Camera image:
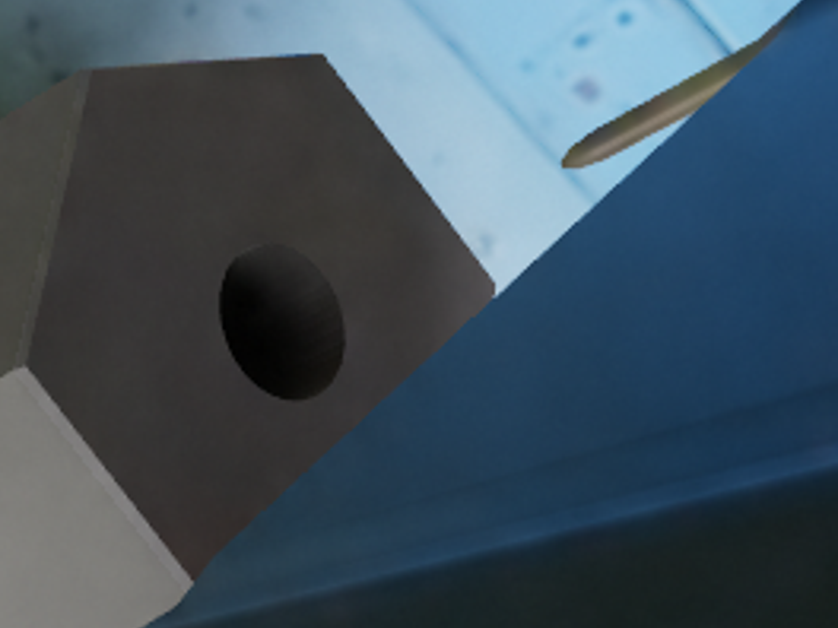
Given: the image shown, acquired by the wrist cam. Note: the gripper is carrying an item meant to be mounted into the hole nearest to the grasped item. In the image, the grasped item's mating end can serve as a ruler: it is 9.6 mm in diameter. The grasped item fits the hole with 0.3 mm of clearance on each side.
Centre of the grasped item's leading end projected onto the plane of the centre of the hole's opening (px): (330, 290)
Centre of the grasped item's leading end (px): (563, 164)
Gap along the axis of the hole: 21.4 mm
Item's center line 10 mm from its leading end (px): (687, 97)
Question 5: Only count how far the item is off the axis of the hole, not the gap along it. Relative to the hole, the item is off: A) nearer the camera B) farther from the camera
B
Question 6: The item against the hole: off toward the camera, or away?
away
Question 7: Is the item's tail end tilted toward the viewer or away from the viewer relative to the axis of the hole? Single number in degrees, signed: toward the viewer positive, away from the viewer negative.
-5
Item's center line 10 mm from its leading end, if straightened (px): (681, 101)
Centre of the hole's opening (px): (283, 320)
